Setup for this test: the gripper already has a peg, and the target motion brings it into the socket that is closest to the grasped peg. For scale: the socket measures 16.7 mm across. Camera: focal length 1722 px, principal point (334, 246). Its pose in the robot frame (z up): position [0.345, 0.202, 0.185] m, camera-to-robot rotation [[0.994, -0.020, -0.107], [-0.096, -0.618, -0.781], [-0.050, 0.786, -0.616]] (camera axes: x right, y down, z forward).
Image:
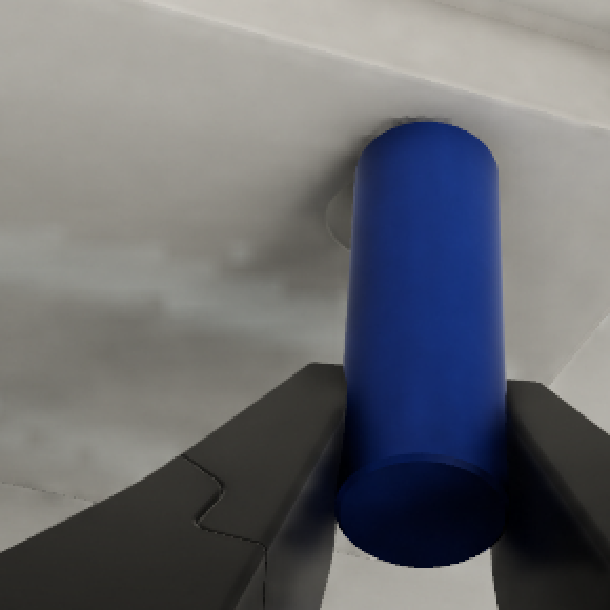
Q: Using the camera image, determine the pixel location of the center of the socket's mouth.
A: (398, 220)
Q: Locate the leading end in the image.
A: (426, 175)
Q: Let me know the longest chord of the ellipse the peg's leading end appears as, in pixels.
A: 143 px
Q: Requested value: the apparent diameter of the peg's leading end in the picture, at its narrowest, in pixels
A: 111 px
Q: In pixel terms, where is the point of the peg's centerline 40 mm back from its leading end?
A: (423, 442)
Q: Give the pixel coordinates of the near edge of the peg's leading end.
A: (428, 118)
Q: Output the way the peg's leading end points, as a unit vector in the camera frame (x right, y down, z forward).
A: [0.05, -0.66, 0.75]
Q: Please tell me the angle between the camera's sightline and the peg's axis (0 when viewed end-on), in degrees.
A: 39°
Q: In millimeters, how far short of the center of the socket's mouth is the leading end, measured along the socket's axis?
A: 2.3 mm
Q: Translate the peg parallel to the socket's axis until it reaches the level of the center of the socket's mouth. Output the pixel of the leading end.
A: (427, 160)
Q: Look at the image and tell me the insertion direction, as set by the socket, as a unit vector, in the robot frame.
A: [0.00, 0.00, -1.00]
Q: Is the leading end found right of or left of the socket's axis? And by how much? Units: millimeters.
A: right, 3.1 mm
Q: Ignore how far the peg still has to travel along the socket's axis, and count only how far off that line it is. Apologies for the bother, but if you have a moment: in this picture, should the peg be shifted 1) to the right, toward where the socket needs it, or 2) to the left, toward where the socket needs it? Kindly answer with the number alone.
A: 2
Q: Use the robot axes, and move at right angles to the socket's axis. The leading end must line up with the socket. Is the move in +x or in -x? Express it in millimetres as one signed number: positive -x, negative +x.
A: +4.0
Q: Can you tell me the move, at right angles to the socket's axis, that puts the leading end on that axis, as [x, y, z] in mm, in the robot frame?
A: [-4.0, -10.7, 0.0]
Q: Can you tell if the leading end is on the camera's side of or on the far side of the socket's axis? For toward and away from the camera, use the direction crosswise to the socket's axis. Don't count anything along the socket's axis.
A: camera's side
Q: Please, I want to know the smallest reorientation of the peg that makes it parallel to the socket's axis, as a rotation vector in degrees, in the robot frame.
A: [10, -1, 0]
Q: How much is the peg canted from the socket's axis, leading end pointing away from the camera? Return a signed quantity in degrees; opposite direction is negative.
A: +10
